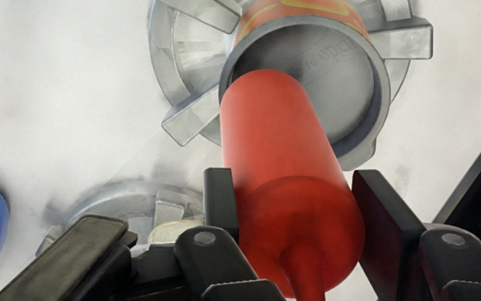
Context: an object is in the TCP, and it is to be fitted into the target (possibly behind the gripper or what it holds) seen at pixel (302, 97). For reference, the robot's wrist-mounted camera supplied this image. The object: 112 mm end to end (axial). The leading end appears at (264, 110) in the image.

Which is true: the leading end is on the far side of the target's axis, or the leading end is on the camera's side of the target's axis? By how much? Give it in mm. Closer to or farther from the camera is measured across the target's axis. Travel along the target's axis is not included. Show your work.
Leading end at (264, 110), target at (302, 97)
Gap along the axis ≈ 7.9 mm
Pushed straight in, it lands at (264, 102)
Its miss has a component of 3.3 px away from the camera
Scale that way ≈ 2.36 px/mm
Offset = 3.3 / 2.36 = 1.4 mm
Final answer: far side, 1.4 mm
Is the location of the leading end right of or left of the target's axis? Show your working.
Leading end at (264, 110), target at (302, 97)
Gap along the axis ≈ 7.9 mm
Pushed straight in, it lands at (264, 102)
Its miss has a component of 38.3 px left
Scale that way ≈ 2.59 px/mm
Offset = 38.3 / 2.59 = 14.8 mm
Final answer: left
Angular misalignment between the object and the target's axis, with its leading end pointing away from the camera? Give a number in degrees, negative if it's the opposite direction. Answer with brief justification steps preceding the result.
If it were straight, the object would be seen about 24° from end-on
It's seen about 23° from end-on
Its rear end leans 24 - 23 = 1° towards the camera, so its leading end points away from the camera
Final answer: 1
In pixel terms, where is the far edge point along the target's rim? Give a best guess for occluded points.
(305, 164)
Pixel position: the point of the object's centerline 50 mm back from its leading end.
(280, 173)
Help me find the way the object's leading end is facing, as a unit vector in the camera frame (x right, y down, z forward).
[0.02, -0.32, 0.95]
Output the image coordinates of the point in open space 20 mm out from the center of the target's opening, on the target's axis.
(305, 118)
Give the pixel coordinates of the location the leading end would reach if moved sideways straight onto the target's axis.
(303, 105)
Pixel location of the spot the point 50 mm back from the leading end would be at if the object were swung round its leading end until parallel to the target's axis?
(263, 176)
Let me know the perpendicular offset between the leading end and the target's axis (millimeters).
14.9 mm
